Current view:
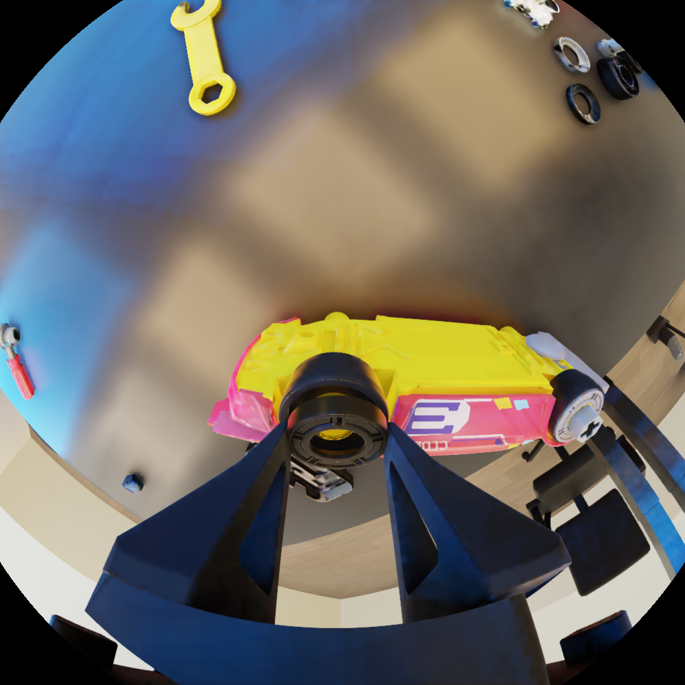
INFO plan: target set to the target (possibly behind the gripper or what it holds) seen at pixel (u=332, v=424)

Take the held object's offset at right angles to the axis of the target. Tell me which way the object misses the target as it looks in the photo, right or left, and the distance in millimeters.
Right, 2 millimeters
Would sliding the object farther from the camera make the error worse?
No
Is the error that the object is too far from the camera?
No
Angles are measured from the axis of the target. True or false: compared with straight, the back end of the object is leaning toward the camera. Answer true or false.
false
